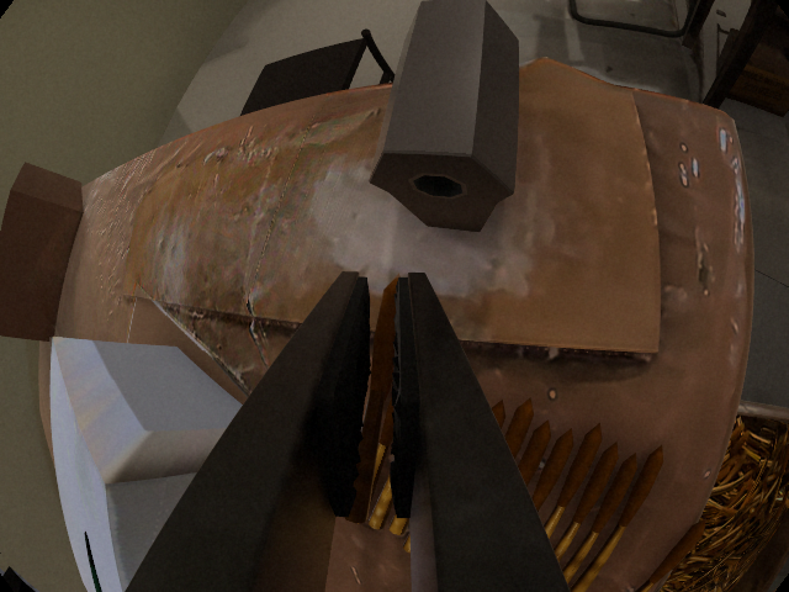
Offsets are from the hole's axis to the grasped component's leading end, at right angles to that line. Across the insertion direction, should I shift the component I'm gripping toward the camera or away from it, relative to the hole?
I should shift it toward the camera.
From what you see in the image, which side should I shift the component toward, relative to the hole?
The right
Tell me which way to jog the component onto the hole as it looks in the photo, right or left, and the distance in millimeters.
Right, 6 millimeters
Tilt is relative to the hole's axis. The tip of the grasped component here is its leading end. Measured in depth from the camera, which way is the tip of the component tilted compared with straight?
Away from the camera
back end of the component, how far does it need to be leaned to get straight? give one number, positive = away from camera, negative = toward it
+4°
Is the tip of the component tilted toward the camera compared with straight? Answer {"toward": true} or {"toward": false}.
{"toward": false}
